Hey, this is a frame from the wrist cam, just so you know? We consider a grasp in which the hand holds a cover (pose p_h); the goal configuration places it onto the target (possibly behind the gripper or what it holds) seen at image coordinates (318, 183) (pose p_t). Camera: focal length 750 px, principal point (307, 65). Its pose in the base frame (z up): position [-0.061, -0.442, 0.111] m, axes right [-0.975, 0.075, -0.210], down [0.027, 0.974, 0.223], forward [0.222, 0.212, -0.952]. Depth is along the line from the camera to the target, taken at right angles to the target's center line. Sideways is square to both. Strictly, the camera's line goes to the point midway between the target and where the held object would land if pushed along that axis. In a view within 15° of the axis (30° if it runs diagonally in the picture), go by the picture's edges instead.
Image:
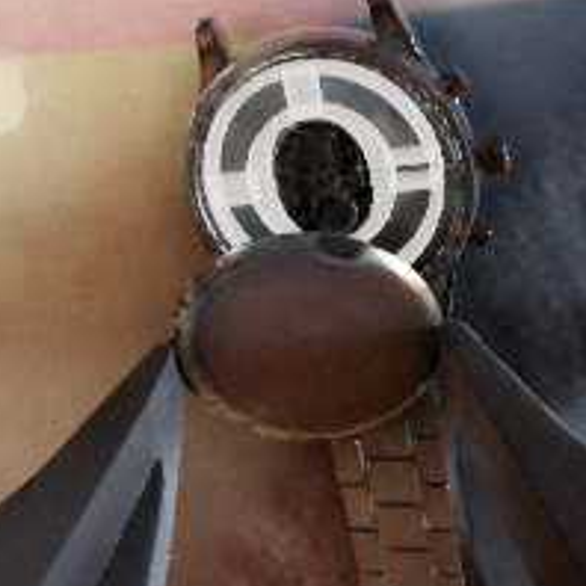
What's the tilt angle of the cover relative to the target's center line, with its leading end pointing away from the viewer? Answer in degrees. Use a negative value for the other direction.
-7
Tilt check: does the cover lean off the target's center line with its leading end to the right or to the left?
Left
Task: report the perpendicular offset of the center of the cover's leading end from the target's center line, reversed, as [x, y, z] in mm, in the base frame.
[-2.0, -21.1, 0.0]
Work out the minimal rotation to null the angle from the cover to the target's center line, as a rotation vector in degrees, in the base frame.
[13, 11, 0]
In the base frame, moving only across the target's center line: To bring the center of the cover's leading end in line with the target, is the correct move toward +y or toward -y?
-y
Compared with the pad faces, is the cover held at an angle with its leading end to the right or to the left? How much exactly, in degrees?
Hard to tell from this view: probably between 34° left and 6° right. A closer look or another angle would help.
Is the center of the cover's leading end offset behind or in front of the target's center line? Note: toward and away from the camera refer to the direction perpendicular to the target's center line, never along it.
Behind
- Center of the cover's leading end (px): (306, 337)
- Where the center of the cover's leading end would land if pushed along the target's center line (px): (315, 313)
